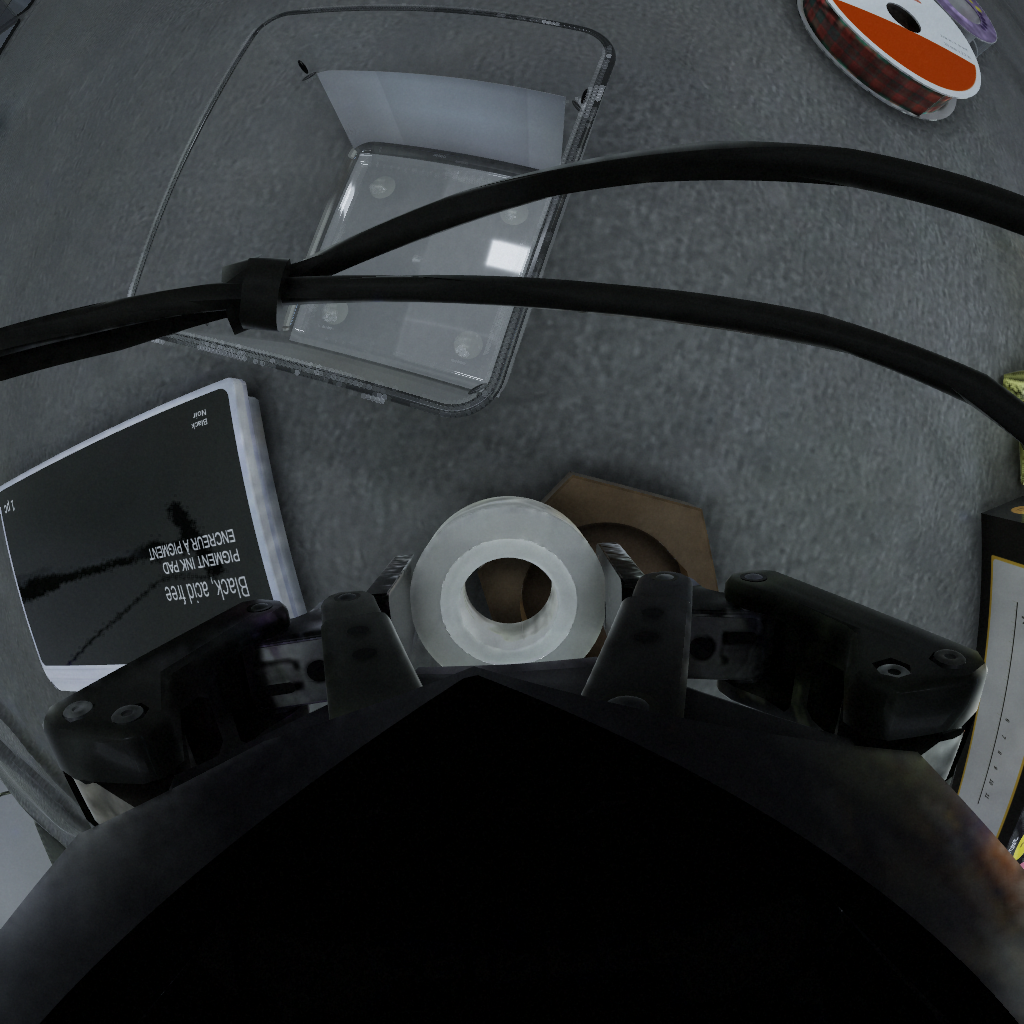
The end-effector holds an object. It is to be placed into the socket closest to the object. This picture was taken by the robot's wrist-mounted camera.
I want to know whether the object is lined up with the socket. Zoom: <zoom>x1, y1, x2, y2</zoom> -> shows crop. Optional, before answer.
<zoom>230, 300, 780, 850</zoom>
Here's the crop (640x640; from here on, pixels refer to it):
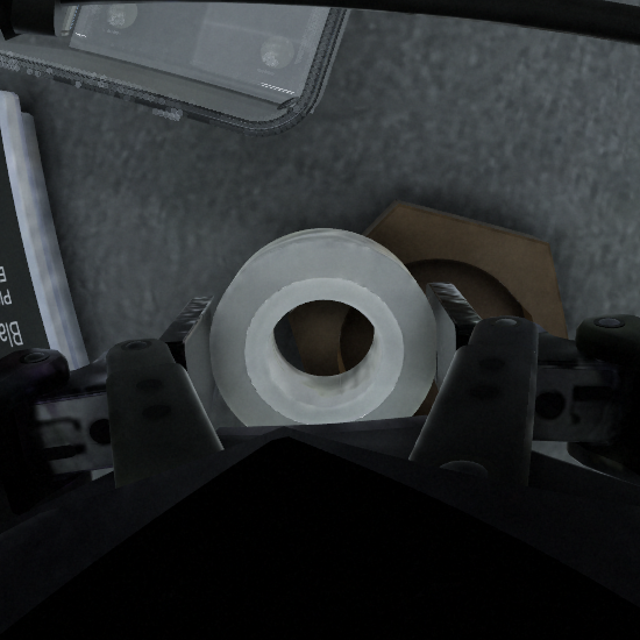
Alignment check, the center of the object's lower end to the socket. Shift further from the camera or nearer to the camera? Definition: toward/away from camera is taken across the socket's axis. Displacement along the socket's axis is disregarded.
further
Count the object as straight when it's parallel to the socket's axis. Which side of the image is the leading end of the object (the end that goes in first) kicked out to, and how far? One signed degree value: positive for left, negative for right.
4.9°
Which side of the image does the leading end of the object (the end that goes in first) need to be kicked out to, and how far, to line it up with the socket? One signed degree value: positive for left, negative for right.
-4.9°
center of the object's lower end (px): (328, 329)
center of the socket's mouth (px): (438, 354)
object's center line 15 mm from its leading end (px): (328, 347)
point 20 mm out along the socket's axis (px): (447, 380)
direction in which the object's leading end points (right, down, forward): [-0.01, -0.16, 0.99]
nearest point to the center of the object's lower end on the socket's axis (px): (441, 364)
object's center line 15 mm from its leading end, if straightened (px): (323, 346)
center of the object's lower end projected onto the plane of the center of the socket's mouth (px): (330, 320)
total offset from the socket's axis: 31.5 mm
